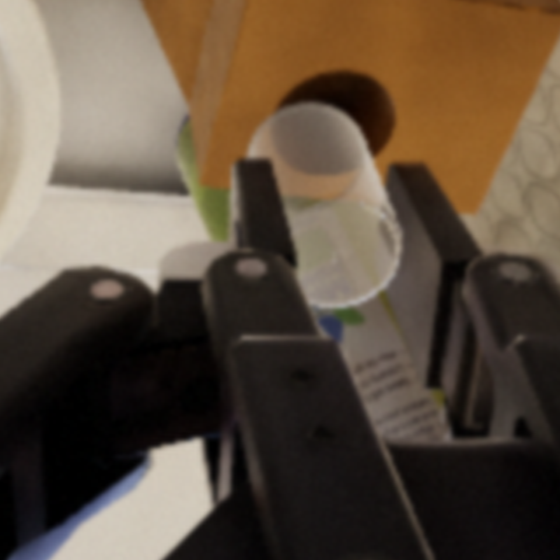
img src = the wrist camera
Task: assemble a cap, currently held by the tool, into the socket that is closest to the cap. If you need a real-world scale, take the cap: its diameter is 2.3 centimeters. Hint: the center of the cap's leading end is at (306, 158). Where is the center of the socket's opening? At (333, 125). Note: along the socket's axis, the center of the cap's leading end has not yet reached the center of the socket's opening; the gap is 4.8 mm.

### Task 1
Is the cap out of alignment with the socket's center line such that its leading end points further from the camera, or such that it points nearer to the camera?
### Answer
further
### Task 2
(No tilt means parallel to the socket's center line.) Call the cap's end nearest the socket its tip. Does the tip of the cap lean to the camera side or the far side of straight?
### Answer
It leans to the far side, by 11.4°.
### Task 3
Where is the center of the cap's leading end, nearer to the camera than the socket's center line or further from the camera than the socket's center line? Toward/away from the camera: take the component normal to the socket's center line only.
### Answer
further
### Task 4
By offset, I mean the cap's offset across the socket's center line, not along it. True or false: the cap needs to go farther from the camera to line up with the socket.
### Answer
False
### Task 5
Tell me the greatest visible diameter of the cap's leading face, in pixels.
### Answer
120
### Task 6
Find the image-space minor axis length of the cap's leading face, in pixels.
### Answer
106
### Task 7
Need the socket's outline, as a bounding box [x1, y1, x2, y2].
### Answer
[270, 71, 395, 176]
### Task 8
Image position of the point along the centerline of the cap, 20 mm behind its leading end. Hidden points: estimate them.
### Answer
(322, 206)
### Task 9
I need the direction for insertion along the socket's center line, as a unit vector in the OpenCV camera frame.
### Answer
[-0.09, -0.60, 0.79]
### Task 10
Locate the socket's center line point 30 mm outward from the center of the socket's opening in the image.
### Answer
(367, 223)
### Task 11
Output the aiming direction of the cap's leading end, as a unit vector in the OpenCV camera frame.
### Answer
[-0.05, -0.44, 0.90]
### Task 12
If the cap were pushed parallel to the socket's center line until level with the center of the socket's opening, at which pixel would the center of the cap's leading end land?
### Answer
(302, 143)
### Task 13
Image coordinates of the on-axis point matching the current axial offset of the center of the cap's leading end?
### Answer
(338, 139)
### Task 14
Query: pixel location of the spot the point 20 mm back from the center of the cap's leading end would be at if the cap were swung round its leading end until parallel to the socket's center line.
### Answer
(325, 224)
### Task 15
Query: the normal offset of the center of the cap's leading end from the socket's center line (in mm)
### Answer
7.1
